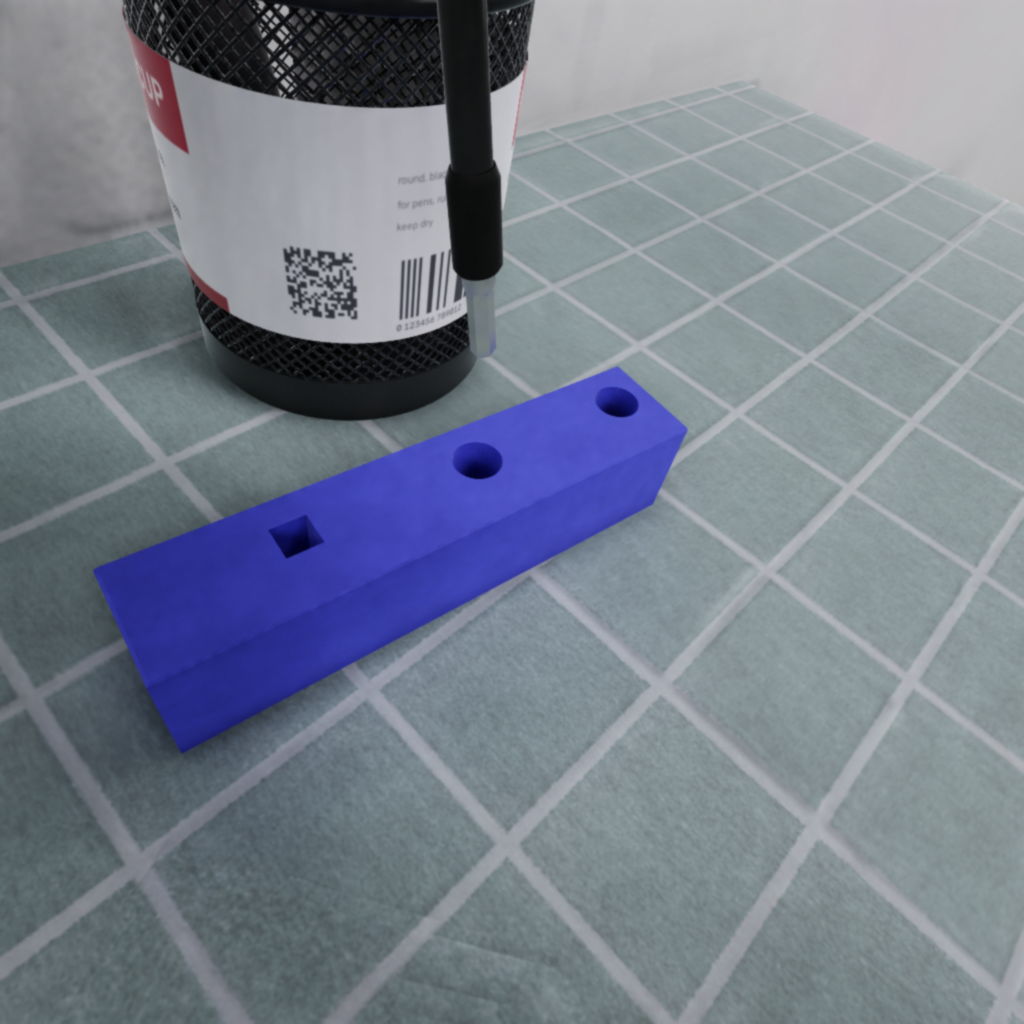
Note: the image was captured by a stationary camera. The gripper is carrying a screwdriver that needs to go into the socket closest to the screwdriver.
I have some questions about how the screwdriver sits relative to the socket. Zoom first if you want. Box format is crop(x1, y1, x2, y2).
crop(100, 150, 550, 600)
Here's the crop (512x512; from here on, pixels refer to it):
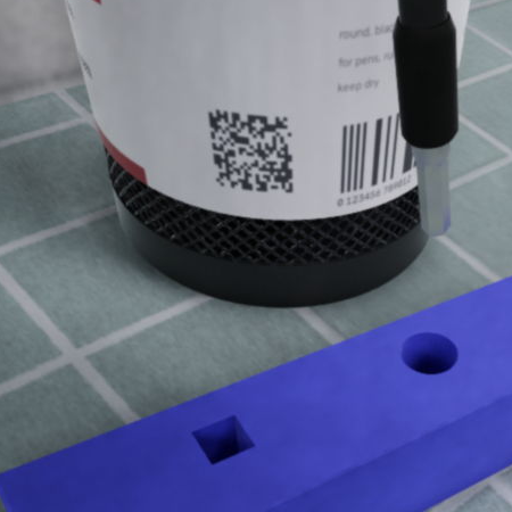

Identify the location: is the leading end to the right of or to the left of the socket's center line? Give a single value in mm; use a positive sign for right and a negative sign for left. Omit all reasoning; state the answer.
-2.0

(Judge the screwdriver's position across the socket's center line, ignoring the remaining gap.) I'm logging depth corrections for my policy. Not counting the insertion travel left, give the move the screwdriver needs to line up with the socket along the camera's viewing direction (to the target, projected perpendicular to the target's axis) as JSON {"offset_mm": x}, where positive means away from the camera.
{"offset_mm": 3.7}

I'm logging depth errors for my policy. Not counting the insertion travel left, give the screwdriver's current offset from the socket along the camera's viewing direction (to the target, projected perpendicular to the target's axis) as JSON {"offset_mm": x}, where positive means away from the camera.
{"offset_mm": -3.7}

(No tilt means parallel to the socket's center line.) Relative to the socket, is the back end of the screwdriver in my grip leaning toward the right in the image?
No

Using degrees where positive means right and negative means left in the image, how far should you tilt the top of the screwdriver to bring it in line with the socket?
10°

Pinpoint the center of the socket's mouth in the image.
(429, 352)

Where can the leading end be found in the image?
(436, 230)

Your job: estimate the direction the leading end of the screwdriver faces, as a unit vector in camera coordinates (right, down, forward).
[0.03, 0.65, 0.76]

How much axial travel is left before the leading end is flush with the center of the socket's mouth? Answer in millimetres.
30.1 mm

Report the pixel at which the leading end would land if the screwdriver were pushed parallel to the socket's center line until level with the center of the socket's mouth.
(416, 365)
